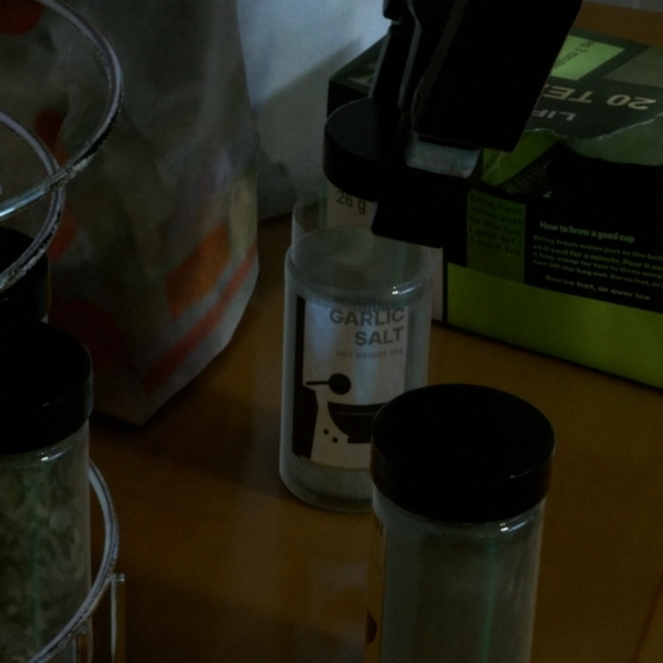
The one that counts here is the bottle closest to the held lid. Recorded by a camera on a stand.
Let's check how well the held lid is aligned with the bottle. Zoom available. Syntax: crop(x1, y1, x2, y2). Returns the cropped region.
crop(190, 60, 580, 450)
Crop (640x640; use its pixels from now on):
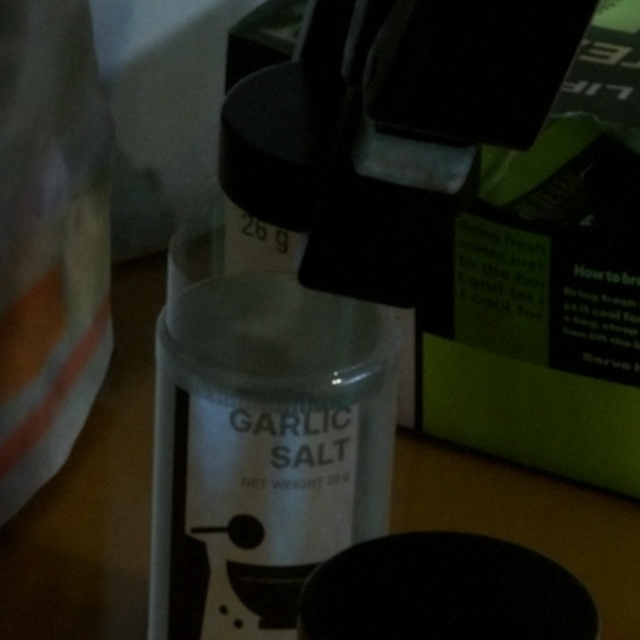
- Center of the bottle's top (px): (279, 322)
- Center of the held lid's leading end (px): (348, 177)
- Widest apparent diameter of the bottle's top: 242 px
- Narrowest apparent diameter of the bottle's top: 116 px
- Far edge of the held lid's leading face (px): (350, 117)
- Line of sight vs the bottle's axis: 62 deg
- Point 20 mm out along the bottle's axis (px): (284, 220)
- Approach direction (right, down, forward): [-0.03, 0.86, 0.50]
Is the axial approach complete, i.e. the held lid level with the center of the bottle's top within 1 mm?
No
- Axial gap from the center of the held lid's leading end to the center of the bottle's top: 28.3 mm
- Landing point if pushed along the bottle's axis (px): (340, 322)
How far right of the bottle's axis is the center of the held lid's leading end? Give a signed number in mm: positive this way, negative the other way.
10.6
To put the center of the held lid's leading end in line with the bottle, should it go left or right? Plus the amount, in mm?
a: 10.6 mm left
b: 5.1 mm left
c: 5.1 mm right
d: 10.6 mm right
a
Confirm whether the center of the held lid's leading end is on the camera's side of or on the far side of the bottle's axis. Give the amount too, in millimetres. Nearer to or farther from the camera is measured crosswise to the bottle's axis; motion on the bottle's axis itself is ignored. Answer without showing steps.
Far side, 1.0 mm
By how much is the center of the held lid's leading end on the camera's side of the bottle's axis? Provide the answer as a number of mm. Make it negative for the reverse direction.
-1.0
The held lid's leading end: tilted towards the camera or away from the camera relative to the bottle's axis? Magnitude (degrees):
Away, 1 deg
